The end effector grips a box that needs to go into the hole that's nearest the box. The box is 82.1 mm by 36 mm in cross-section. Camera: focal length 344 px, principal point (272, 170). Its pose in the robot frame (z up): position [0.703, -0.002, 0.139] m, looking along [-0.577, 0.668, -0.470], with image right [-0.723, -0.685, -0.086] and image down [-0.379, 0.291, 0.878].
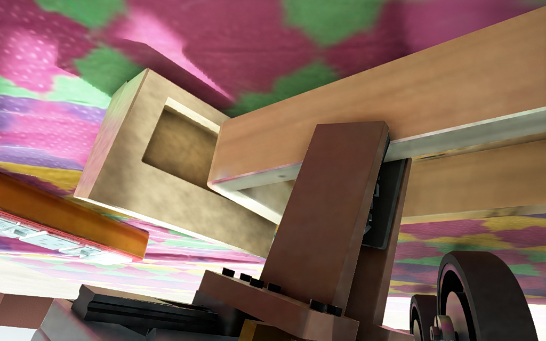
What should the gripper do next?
Tilt the box's rear end 7.3° down in the image and 14.3° towards the camera, pivoting on its leading end. Shift the box 0.0151 m up in the image and 0.0182 m towards the camera. Then slide it straight in.

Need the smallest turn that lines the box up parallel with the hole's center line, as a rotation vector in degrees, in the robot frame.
[-13, 3, 9]

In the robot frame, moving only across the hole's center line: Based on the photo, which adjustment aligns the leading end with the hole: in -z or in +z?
-z

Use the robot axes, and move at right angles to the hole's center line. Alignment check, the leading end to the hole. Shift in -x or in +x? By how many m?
+x, 0.0229 m

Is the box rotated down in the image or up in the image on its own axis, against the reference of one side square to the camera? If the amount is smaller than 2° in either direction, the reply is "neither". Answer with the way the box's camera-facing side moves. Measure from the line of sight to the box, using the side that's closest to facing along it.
up

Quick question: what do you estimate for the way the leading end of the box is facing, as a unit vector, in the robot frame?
[0.17, 0.98, -0.06]
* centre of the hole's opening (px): (219, 160)
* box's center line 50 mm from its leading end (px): (332, 169)
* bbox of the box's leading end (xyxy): [204, 126, 296, 232]
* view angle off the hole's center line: 30.8°
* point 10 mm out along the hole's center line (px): (228, 159)
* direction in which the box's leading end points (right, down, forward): [-0.79, 0.17, 0.59]
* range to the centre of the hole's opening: 20.8 cm
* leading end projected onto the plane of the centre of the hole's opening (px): (246, 184)
